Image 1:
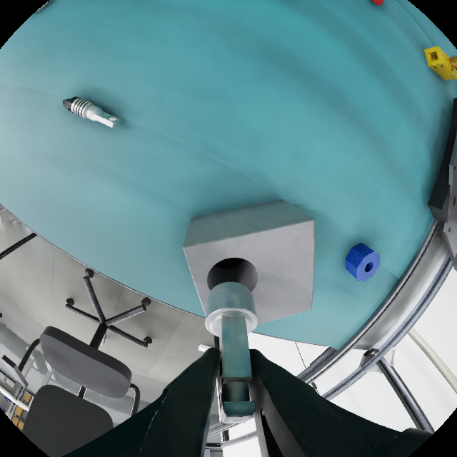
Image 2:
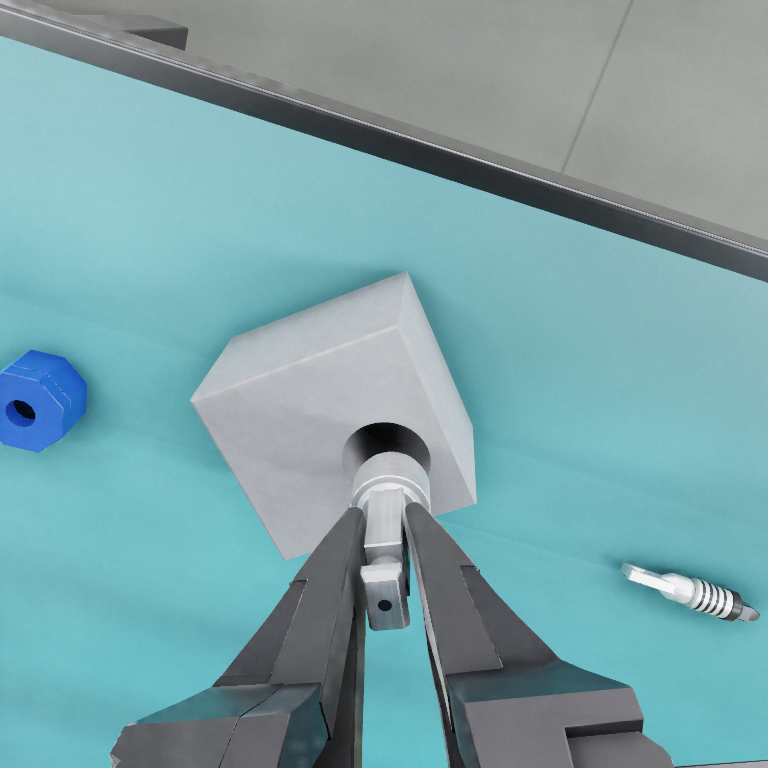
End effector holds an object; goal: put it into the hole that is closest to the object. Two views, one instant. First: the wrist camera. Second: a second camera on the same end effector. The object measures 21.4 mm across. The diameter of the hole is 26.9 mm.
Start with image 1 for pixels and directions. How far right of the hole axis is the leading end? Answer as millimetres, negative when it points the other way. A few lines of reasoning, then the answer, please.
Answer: Leading end at (230, 297), hole at (232, 280)
Gap along the axis ≈ 13.0 mm
Pushed straight in, it lands at (227, 281)
Its miss has a component of 5.6 px left
Scale that way ≈ 1.92 px/mm
Offset = 5.6 / 1.92 = 2.9 mm
So: -2.9
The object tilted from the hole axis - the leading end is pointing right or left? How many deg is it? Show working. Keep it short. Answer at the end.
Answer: Leading end at (230, 297)
50 mm back along its center line: (236, 403)
If it were straight, that would be at (247, 398)
The difference has a component of 13.2 px left
At about 3.37 px/mm, that's 13.2 / 3.37 = 3.9 mm
Its rear end leans asin(3.9 / 50) = 4° that way, so its leading end points right
So: 4° right
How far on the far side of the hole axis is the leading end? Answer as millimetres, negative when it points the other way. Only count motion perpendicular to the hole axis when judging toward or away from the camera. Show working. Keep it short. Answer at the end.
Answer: Image 1: leading end at (230, 297), hole at (232, 280)
Image 2: leading end at (391, 482), hole at (386, 461)
Let g be the gap along the axis, d the offset away from image 1's camera, and s the offset to the right in image 1
s ≈ -2.9 mm
In image 1 it looks 7.6 mm out along the axis: 0.58 g + 0.82 d + 0.02 s = 7.6
In image 2 it looks 5.6 mm out along the axis: 0.54 g - 0.74 d + 0.4 s = 5.6
Solving: g = 12.9 mm, d = 0.2 mm
So: 0.2
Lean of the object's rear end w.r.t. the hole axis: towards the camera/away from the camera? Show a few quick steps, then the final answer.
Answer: If it were straight, the object would be seen about 40° from end-on
It's seen about 45° from end-on
Its rear end leans 45 - 40 = 5° away from the camera, so its leading end points towards the camera
So: away
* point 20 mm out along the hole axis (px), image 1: (238, 305)
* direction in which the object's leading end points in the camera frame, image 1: [-0.03, -0.42, 0.91]
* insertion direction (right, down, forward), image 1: [-0.10, -0.34, 0.94]
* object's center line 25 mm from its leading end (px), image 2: (389, 528)
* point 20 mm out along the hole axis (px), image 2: (380, 499)
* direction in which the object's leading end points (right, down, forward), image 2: [0.04, -0.35, 0.94]
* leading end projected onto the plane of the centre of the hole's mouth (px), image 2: (394, 458)
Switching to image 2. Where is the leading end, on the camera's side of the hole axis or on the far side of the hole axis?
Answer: camera's side
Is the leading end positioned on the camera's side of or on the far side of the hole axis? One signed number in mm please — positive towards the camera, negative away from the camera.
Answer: 1.5
